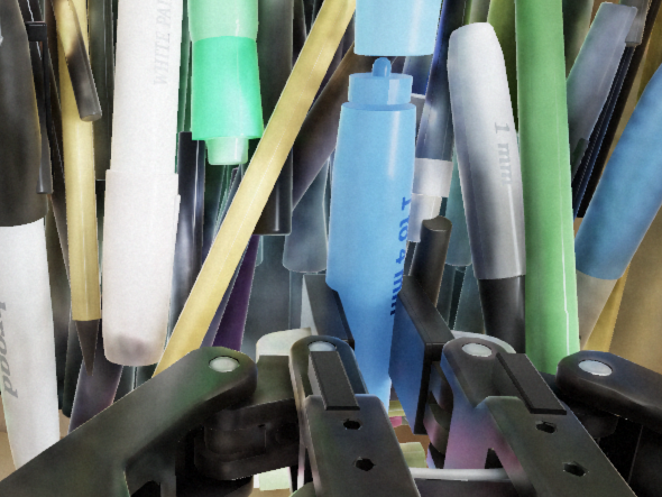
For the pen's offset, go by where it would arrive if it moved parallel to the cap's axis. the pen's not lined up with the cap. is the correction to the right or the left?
to the right
